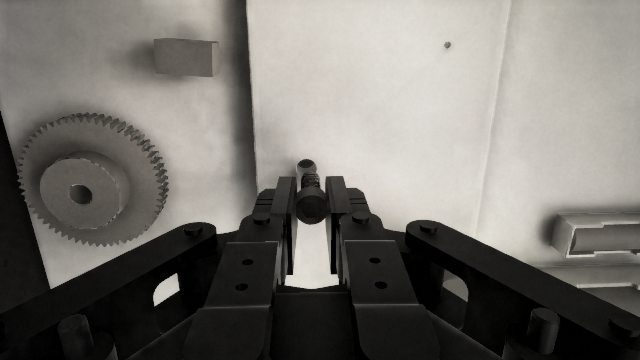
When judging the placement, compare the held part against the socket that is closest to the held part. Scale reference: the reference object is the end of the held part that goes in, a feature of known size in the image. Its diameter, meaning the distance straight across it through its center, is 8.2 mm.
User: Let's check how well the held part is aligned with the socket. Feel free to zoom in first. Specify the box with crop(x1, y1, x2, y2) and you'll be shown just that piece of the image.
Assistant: crop(250, 130, 350, 230)
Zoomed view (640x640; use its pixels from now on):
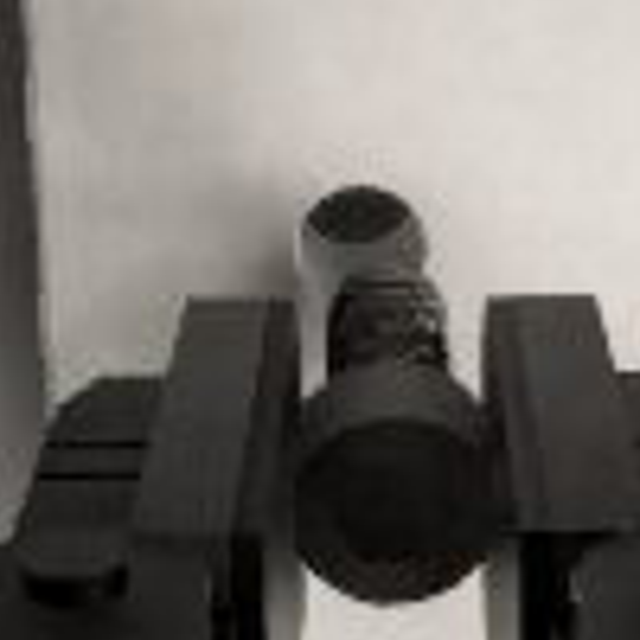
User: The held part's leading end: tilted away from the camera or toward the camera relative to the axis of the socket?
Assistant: Toward
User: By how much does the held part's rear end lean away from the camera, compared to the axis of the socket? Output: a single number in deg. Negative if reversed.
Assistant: 3
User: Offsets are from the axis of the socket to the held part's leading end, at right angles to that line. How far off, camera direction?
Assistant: 3 mm too far from the camera.
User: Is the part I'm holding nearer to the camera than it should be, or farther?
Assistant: It's farther than it should be.
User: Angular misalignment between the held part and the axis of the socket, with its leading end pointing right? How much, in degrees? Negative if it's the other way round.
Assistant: 1
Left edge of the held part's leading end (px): (327, 322)
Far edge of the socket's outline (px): (365, 309)
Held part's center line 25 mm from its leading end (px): (393, 488)
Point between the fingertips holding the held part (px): (392, 489)
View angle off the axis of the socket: 19°
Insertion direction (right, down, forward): [-0.06, -0.36, 0.93]
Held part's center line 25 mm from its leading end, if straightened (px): (402, 467)
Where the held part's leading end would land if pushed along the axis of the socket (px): (384, 289)
